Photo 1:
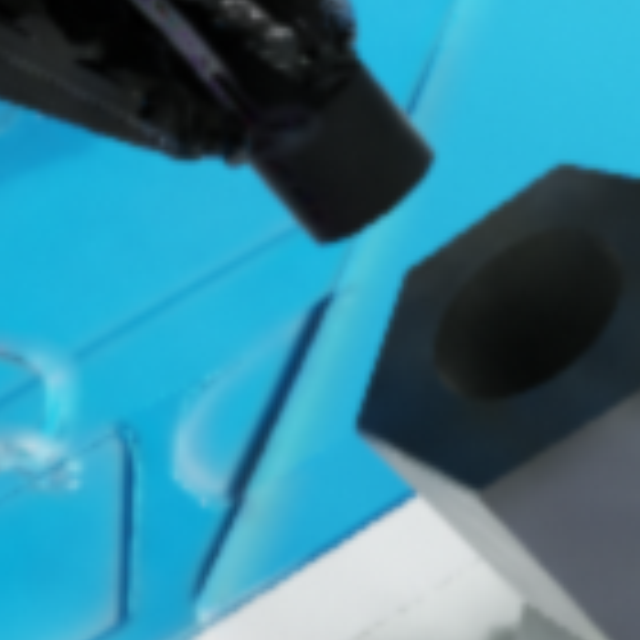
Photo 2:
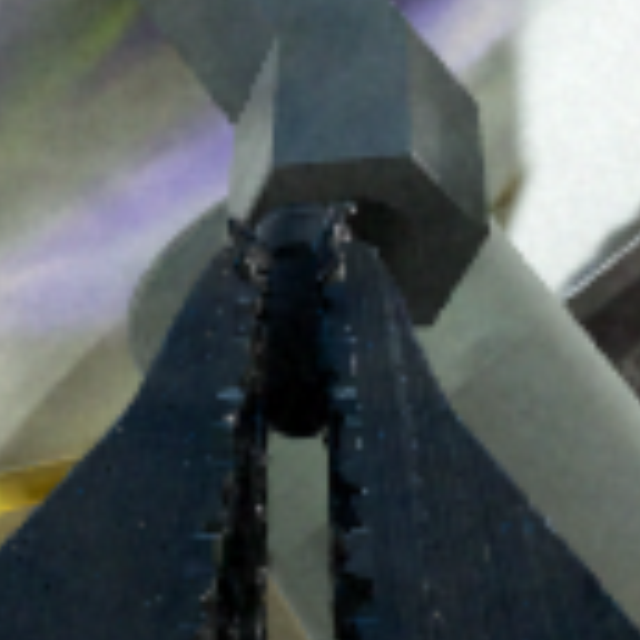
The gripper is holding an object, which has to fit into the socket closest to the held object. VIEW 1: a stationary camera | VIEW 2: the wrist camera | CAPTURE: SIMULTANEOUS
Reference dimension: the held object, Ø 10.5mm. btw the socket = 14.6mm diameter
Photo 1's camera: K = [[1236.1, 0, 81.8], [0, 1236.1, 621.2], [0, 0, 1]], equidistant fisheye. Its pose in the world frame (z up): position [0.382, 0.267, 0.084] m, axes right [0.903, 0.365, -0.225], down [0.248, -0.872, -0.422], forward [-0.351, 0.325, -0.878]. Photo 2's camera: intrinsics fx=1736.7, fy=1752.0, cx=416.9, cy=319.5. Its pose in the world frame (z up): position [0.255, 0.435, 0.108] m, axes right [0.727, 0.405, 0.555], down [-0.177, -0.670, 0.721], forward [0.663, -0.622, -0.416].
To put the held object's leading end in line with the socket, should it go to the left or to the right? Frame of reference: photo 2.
Right
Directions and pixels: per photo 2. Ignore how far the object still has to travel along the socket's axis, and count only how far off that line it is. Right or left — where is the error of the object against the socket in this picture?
Left
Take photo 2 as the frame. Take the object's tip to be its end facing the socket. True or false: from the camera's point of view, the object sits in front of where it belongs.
True
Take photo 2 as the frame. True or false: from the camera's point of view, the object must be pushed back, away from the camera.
True
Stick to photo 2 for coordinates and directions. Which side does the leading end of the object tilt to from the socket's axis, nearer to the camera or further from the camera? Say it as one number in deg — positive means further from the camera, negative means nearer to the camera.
10.3
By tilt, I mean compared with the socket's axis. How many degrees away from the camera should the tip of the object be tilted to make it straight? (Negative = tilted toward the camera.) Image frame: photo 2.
-10.3°
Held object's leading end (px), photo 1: (373, 195)
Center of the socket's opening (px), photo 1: (525, 310)
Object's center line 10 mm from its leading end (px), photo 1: (280, 84)
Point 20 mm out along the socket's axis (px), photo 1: (338, 94)
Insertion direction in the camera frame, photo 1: [0.71, 0.49, 0.51]
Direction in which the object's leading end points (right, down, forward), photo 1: [0.68, 0.62, 0.39]
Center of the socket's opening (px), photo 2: (355, 250)
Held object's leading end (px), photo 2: (303, 246)
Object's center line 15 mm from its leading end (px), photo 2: (300, 328)
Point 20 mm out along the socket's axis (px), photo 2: (355, 382)
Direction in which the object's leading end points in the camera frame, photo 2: [-0.03, -0.55, 0.84]
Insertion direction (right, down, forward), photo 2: [-0.02, -0.69, 0.73]
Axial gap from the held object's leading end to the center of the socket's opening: 8.8 mm
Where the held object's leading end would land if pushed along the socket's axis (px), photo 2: (305, 192)
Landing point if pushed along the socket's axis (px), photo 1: (446, 276)
